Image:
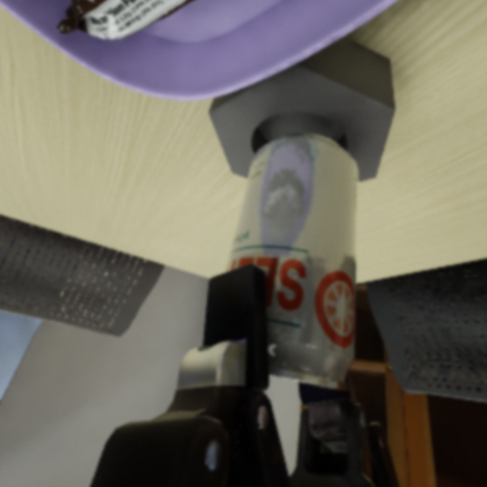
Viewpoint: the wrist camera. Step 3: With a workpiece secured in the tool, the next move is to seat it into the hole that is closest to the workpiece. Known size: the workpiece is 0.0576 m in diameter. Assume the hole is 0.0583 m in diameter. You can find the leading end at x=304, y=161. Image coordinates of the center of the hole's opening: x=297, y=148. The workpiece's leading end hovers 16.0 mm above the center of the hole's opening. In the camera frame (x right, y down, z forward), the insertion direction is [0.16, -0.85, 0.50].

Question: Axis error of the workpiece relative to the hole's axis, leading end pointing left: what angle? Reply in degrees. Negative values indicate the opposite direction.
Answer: -1
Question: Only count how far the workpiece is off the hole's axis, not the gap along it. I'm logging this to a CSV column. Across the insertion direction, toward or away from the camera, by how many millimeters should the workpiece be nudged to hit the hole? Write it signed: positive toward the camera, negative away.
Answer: -8.0
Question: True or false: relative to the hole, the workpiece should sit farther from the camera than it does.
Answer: True
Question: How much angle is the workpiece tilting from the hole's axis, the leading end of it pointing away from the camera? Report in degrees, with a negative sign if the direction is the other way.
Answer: -1
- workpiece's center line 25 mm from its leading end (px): x=299, y=199
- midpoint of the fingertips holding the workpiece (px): x=279, y=287
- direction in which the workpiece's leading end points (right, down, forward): [0.18, -0.86, 0.48]
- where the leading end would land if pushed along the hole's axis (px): x=306, y=140
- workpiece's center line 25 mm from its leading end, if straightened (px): x=300, y=199
